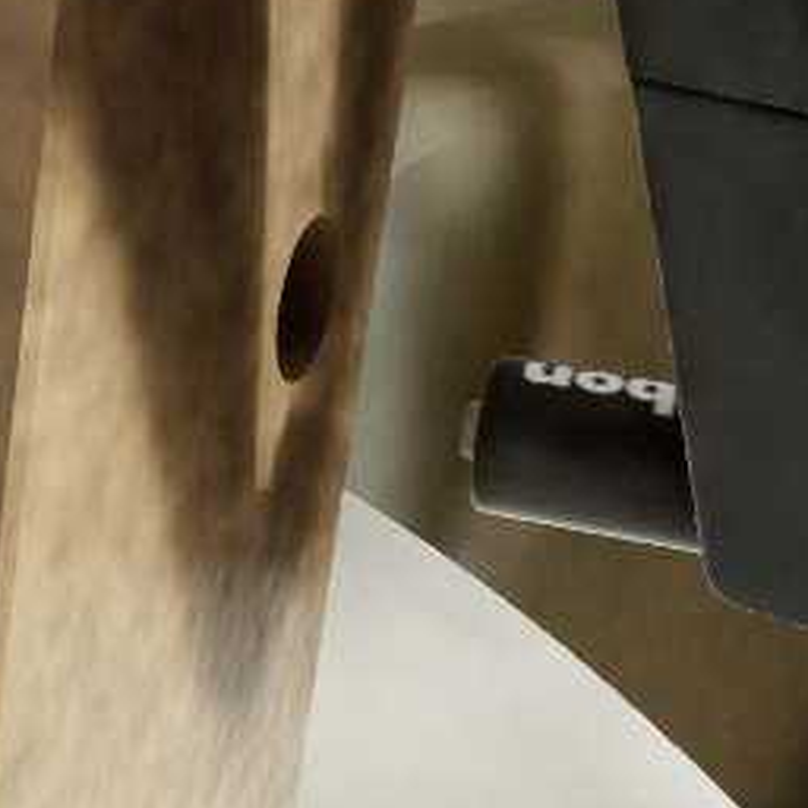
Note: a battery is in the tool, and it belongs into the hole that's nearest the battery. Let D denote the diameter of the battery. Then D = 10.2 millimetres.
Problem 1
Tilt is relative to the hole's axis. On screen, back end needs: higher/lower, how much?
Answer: Lower, 2.6°
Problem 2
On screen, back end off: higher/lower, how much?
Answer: Higher, 2.6°
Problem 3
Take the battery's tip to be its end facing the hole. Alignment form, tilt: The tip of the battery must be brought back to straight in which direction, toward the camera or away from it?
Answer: The tip must be brought back 5.8° away from the camera.
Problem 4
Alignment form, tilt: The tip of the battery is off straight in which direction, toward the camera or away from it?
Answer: The tip is off straight by 5.8° toward the camera.
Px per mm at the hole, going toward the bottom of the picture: 15.4
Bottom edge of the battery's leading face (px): (453, 504)
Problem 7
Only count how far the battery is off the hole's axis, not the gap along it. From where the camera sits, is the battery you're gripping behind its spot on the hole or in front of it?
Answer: Behind
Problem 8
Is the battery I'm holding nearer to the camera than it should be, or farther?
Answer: It's farther than it should be.
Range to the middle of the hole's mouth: 11.6 cm
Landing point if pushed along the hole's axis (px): (313, 394)
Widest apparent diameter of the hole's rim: 172 px
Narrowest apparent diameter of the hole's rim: 52 px
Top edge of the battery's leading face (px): (478, 352)
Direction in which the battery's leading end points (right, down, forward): [-0.93, -0.15, 0.33]
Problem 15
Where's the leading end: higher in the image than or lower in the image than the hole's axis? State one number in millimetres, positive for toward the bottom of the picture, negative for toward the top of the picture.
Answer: 6.1
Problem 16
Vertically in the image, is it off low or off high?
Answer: Low
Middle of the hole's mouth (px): (307, 299)
